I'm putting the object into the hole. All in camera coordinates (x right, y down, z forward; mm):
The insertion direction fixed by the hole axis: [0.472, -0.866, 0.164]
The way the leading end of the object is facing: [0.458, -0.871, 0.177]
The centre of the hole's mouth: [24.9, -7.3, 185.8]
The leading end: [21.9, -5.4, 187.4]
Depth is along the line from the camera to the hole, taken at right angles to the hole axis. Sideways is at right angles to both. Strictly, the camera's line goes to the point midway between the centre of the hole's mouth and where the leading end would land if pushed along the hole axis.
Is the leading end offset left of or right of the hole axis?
Left
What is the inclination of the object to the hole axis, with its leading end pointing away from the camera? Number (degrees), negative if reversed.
0.7
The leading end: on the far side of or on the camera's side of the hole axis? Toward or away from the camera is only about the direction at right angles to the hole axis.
Far side
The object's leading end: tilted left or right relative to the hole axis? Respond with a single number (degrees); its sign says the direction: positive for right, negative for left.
-0.9
